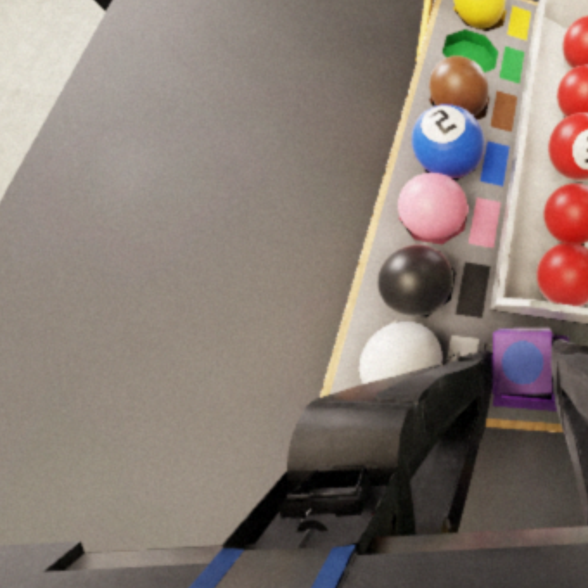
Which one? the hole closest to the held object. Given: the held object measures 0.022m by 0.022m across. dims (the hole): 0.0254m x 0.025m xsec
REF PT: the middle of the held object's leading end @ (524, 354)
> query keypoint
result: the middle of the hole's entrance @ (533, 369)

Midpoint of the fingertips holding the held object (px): (523, 349)
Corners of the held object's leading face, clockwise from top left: (499, 328), (549, 327), (551, 382), (498, 382)
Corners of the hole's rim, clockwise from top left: (509, 336), (562, 344), (556, 403), (500, 397)
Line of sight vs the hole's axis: 16°

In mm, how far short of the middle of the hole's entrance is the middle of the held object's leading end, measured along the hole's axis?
Hard to tell at this size: roughly 0 to 10 mm. A closer look would help.
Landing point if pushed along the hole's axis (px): (520, 354)

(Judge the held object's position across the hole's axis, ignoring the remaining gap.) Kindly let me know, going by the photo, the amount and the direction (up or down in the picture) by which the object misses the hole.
Up, 6.5 mm

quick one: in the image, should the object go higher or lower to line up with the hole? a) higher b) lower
b

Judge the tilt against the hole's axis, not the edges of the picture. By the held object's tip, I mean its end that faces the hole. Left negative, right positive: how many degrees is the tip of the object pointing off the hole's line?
15°

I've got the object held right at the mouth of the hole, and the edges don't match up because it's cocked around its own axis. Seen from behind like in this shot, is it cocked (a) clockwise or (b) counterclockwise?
b

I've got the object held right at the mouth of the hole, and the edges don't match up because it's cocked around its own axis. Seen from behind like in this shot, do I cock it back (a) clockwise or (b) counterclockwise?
a

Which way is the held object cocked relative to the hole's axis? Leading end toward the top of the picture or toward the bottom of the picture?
Up

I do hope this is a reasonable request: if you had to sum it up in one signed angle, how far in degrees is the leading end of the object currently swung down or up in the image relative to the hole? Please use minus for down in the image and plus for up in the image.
+5°
